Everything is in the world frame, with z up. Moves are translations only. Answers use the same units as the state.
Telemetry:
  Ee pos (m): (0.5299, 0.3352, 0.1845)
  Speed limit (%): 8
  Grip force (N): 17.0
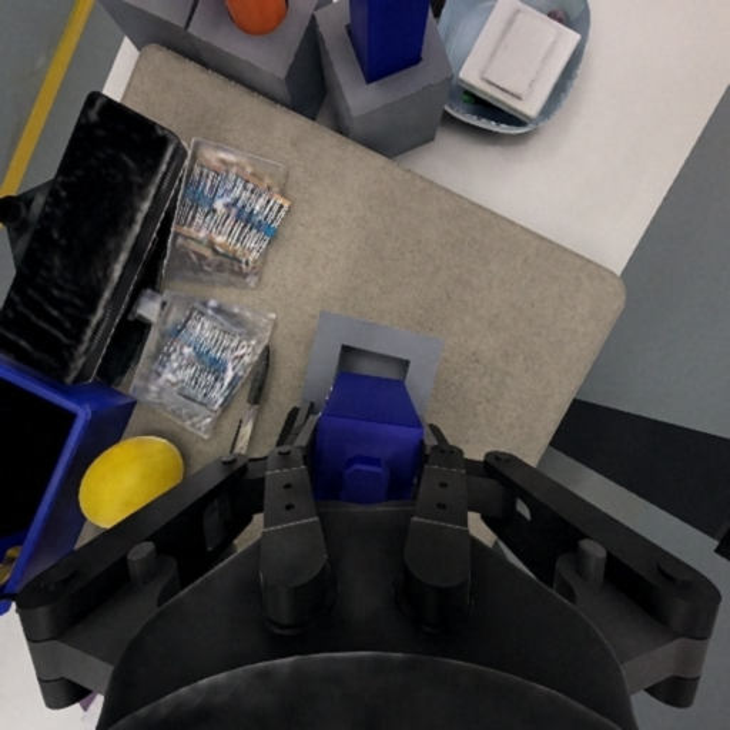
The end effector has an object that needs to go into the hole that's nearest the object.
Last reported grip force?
17.0 N
